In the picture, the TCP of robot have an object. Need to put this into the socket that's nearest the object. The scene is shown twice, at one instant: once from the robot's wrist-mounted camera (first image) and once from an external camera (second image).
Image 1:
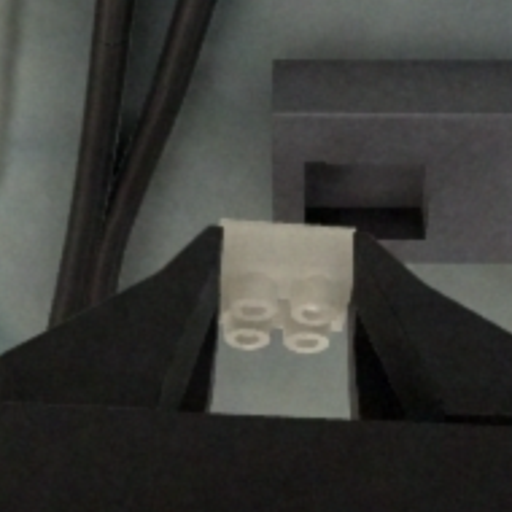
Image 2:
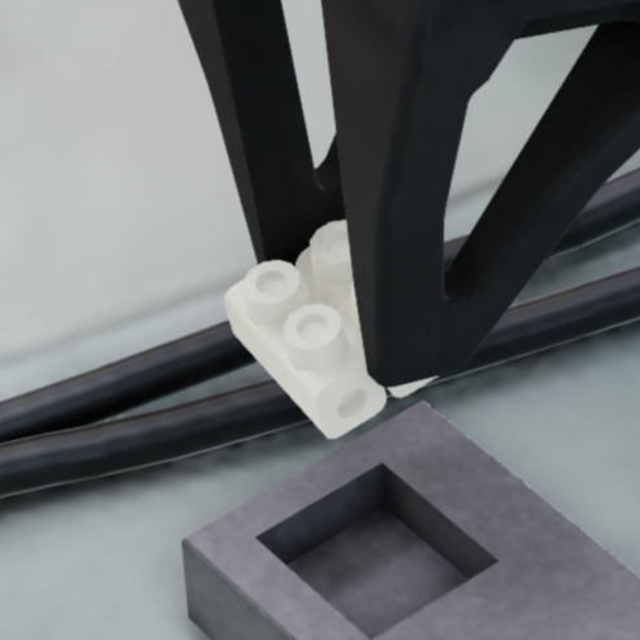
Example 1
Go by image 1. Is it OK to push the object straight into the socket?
No. Tilt the object's back end 10 deg nearer to the camera, pivoting on its leading end. Turn it 7 deg anticlockwise, as seen from its back end. Move the object 16.4 mm to the right and 9.5 mm further from the camera. Then push it straight in.
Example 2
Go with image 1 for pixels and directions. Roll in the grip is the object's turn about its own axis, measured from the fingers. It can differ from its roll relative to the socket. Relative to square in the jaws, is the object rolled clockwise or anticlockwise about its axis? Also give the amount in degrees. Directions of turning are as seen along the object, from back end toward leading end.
4 deg clockwise
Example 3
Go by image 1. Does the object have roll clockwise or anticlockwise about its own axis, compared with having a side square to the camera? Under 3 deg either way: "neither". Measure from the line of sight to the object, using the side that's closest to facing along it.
Clockwise
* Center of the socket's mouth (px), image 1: (367, 202)
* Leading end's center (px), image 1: (282, 249)
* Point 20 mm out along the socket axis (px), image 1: (373, 286)
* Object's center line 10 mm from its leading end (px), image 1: (281, 301)
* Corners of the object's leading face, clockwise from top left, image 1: (220, 214), (355, 224), (338, 280), (213, 272)
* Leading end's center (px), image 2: (345, 354)
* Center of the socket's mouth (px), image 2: (376, 549)
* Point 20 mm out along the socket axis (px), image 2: (371, 442)
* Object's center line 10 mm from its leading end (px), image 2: (331, 305)
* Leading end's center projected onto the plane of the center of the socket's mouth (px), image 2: (350, 454)
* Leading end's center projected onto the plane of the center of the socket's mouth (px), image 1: (283, 171)
